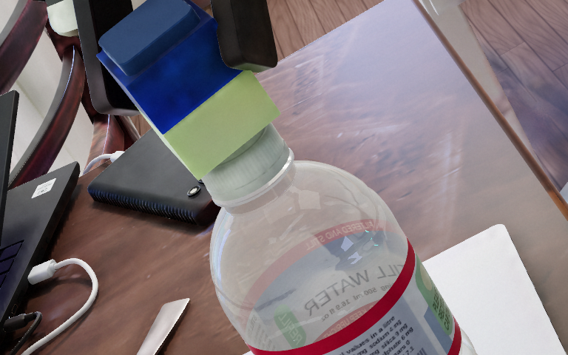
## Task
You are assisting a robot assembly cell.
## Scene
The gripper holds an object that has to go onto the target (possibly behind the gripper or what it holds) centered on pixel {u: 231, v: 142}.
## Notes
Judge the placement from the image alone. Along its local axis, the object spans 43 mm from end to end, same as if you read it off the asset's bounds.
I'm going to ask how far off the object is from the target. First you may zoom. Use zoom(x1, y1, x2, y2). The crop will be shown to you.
zoom(60, 0, 350, 290)
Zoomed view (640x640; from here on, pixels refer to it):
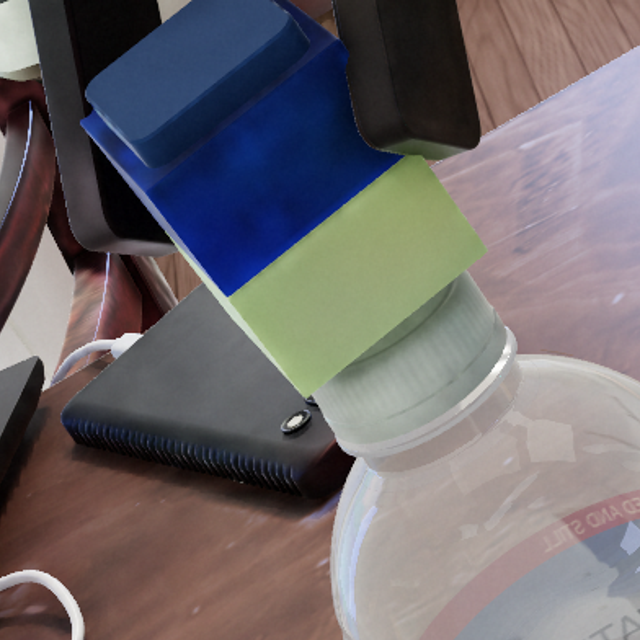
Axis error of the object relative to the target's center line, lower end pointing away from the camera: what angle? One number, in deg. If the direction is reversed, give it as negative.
7
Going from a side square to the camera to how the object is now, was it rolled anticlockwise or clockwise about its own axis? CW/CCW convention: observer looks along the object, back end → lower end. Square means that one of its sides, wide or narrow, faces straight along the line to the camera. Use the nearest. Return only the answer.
Anticlockwise
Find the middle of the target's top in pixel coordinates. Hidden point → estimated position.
[378, 315]
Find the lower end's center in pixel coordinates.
[356, 285]
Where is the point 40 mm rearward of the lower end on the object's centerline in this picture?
[197, 71]
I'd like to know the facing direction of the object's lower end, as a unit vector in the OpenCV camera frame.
[0.50, 0.68, 0.53]
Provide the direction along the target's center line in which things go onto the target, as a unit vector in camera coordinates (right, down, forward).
[0.48, 0.77, 0.42]
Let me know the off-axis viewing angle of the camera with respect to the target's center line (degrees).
68°
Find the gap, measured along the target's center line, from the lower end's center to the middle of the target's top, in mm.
6 mm
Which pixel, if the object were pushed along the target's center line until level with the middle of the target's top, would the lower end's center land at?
[377, 317]
